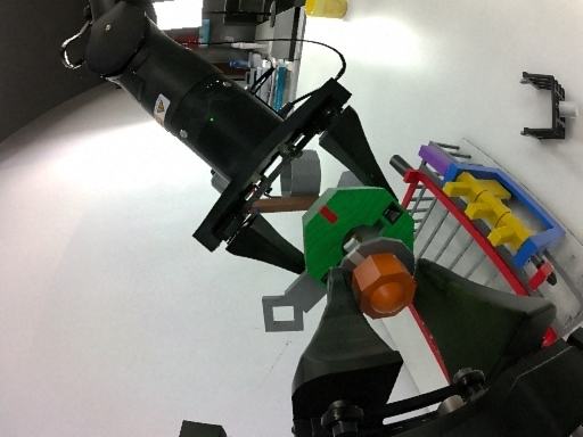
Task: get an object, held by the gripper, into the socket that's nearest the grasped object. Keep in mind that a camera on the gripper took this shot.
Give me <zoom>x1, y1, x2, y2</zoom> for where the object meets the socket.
<zoom>290, 200, 430, 340</zoom>
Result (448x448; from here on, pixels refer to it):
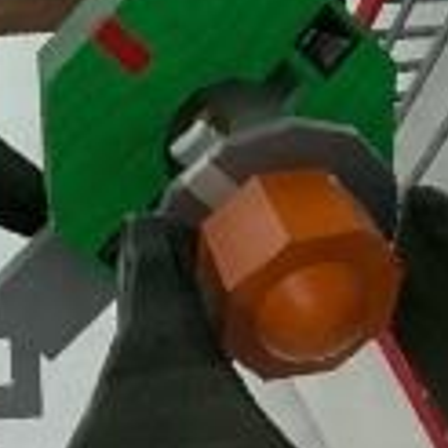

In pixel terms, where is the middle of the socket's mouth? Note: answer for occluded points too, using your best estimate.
(232, 147)

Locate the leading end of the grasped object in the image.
(251, 188)

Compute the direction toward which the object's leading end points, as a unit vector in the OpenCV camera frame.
[-0.03, -0.40, 0.92]

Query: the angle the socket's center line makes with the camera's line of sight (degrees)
21

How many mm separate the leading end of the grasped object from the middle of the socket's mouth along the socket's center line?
12 mm

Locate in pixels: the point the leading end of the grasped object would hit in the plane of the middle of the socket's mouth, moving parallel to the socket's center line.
(231, 169)

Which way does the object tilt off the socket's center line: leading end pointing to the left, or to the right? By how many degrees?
1° left

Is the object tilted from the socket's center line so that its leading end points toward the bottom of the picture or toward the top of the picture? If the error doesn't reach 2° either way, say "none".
up

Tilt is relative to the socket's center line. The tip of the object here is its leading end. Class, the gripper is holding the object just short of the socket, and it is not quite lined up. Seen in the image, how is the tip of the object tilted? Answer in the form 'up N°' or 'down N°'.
up 15°

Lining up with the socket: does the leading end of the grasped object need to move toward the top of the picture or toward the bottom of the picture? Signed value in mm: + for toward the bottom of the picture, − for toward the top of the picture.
-4

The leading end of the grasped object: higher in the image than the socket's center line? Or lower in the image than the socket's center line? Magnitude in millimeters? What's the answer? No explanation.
4 mm lower

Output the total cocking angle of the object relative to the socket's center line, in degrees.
15

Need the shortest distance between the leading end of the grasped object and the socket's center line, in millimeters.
4
